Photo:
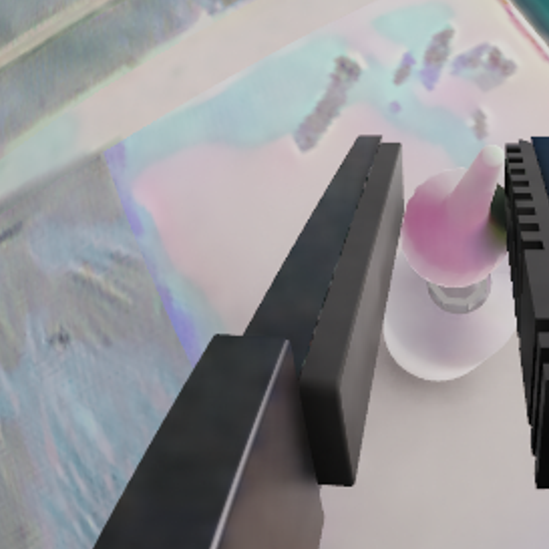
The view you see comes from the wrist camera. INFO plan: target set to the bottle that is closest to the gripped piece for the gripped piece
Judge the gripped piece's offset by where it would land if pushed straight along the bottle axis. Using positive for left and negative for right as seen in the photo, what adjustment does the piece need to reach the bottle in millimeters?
-1 mm

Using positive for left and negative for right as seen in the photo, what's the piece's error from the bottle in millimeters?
+1 mm

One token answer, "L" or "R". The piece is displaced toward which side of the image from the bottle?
L

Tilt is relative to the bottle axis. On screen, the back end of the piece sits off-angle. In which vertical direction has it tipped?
Down

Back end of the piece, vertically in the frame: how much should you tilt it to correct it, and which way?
2°, up

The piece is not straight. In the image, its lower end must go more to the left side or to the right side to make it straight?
right

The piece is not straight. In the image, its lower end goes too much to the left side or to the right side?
left

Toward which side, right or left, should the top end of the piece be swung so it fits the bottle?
left

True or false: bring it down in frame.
False
